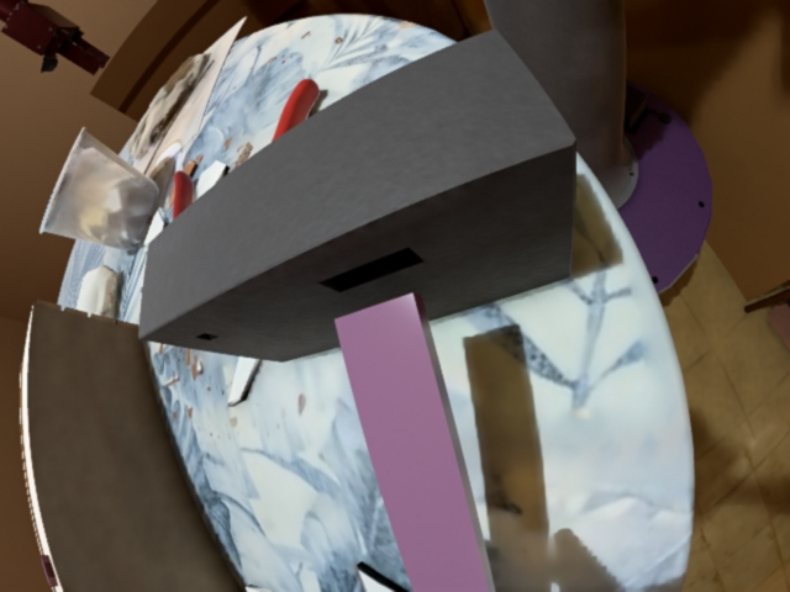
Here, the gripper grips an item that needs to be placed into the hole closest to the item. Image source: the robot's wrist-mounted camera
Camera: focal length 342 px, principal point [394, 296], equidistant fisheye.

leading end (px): [376, 307]
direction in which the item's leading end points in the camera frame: [-0.25, -0.95, 0.17]
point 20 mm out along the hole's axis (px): [384, 358]
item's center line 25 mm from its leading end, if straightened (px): [395, 422]
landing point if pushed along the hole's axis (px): [370, 271]
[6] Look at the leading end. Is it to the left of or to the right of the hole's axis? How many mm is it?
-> 0.1 mm right
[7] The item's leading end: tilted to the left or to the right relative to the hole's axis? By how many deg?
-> 5 degrees left
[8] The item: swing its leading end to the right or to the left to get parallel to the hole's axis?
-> right
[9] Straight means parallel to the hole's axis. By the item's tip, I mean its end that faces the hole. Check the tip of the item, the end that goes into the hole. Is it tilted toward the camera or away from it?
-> Toward the camera
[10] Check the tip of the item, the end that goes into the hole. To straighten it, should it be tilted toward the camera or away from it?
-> Away from it
